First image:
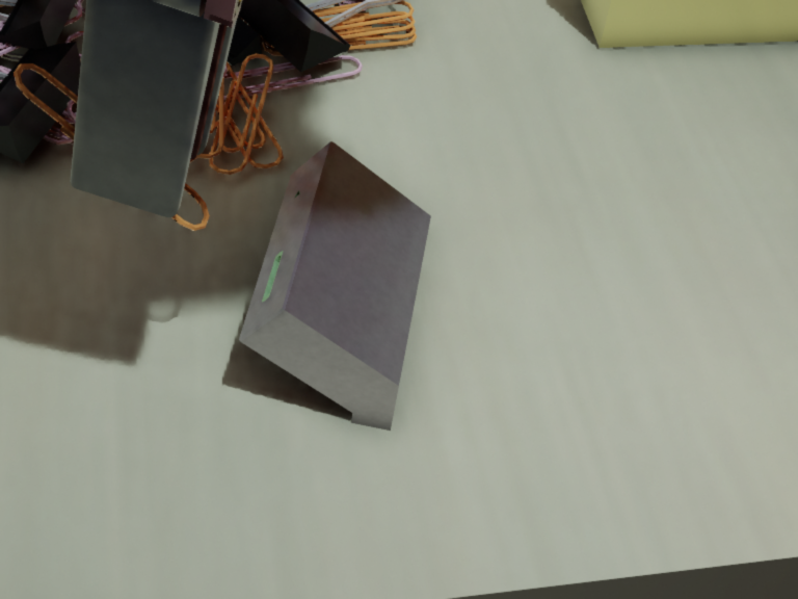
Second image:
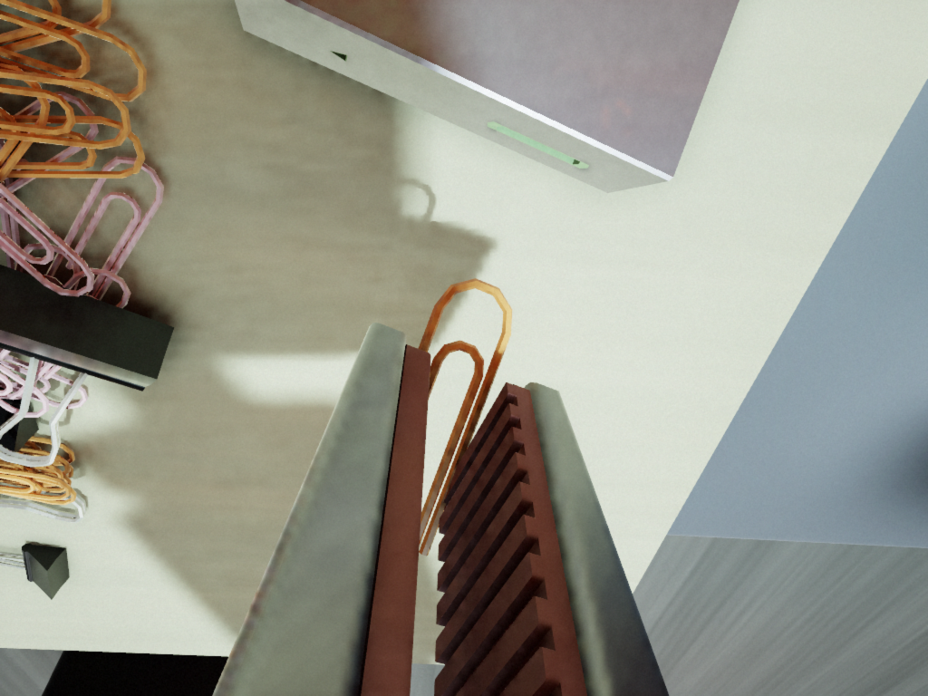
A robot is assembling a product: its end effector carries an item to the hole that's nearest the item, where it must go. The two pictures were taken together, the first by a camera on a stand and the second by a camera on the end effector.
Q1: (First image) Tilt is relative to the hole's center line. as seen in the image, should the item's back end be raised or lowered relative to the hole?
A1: it should be lowered.
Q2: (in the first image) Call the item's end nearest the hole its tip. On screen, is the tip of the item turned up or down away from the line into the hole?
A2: down
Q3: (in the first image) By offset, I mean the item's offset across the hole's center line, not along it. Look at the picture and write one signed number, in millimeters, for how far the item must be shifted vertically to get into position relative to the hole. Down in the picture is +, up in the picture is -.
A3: +1.5 mm
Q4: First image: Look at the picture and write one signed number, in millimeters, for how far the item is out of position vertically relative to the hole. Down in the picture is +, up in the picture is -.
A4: -1.5 mm
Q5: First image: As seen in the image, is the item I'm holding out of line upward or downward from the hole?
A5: upward
